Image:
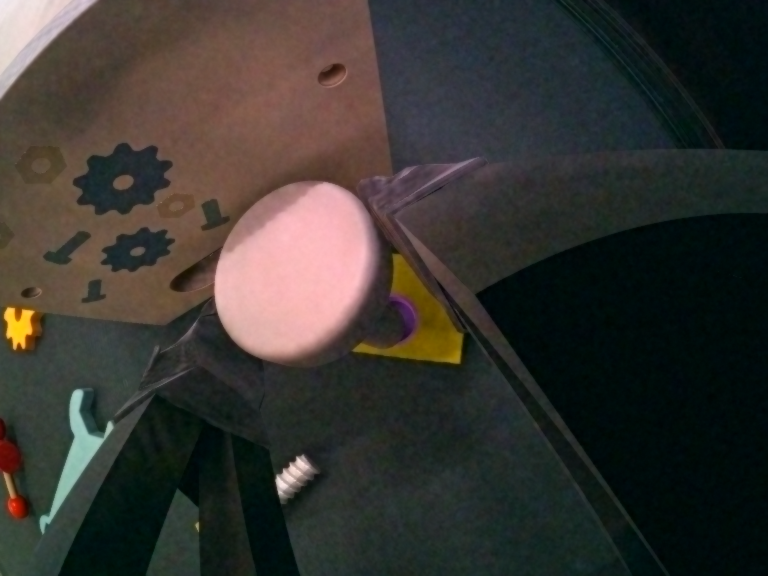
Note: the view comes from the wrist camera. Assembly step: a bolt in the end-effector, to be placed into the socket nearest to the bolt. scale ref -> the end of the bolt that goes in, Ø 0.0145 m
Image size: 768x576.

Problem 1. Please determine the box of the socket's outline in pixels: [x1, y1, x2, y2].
[369, 296, 415, 342]
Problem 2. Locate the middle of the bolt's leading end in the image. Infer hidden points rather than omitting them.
(383, 327)
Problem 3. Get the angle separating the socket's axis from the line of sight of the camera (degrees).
4°
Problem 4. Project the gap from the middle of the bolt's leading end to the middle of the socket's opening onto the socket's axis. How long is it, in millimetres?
Unclear when looking along the axis: about 2 to 15 mm. A look from the side would settle it.
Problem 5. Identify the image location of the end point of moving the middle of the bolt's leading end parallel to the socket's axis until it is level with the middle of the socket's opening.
(386, 328)
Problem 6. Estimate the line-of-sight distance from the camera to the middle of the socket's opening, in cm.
12.2 cm
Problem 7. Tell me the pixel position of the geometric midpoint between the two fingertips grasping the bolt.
(293, 251)
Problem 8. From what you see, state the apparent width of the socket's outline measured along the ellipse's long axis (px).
46 px
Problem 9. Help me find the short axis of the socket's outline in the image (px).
46 px
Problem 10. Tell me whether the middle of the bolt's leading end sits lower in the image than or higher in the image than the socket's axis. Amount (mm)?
Lower, 3.0 mm
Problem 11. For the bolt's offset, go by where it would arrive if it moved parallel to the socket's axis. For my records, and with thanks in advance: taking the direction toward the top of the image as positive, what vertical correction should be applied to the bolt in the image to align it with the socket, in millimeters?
+3.0 mm
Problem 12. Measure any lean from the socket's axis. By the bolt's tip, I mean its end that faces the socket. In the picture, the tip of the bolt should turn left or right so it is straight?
left
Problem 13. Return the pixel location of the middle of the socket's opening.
(392, 319)
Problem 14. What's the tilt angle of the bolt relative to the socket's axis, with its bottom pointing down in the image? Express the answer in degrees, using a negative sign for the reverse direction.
10
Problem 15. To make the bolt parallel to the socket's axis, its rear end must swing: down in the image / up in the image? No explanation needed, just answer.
Down
